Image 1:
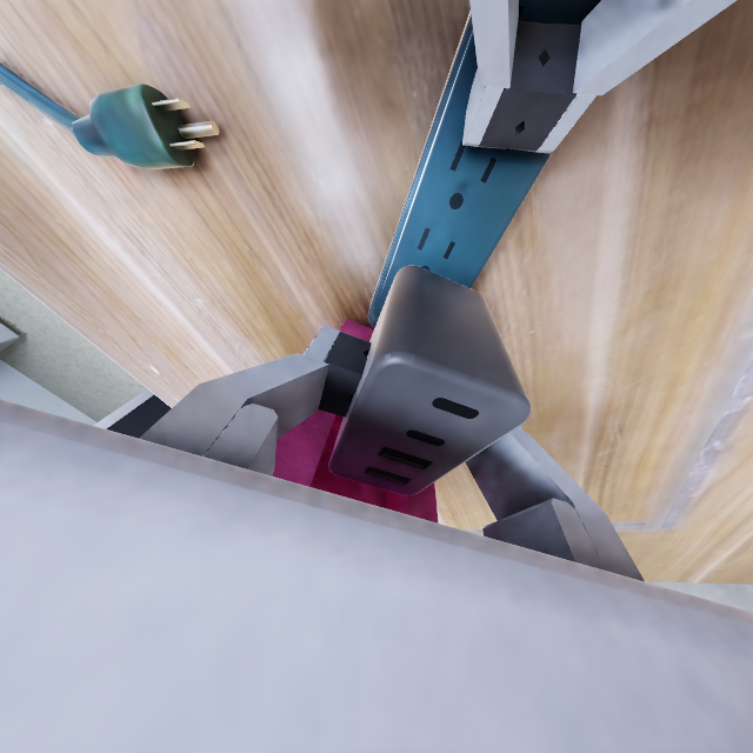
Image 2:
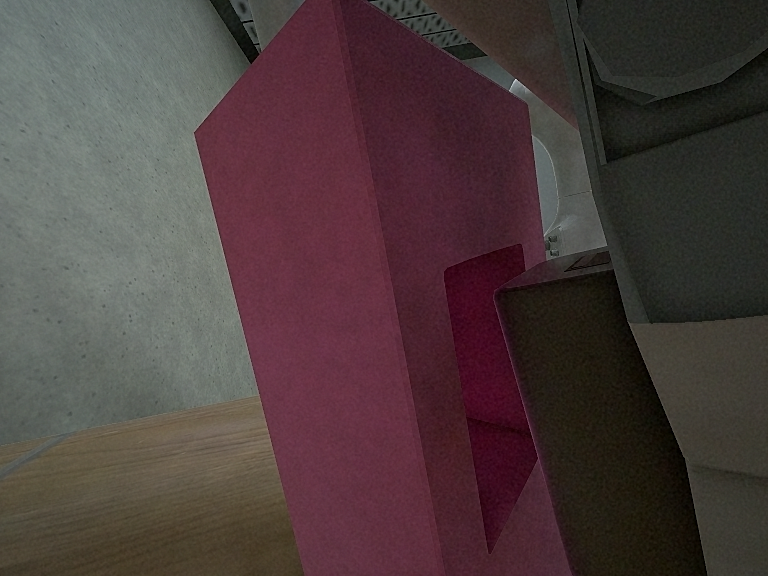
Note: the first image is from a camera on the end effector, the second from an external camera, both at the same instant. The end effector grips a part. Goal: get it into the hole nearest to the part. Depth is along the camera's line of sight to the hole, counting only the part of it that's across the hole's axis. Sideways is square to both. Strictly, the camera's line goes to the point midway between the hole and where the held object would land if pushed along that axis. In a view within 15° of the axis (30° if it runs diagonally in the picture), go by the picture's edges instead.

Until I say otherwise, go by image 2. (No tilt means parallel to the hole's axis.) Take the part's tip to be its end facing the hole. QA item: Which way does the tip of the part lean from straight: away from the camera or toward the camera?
The tip leans 3° away from the camera.
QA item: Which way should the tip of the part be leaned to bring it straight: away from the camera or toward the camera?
The tip should be leaned 3° toward the camera.
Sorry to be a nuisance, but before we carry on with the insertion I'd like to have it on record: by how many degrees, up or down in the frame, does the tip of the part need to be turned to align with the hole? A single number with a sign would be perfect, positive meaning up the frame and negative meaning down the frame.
+7°
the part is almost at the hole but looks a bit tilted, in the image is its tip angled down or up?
its tip is angled down.
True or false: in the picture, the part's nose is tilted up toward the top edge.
False
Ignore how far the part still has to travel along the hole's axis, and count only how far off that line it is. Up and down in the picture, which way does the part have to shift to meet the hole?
Up
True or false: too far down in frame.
True
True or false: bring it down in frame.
False
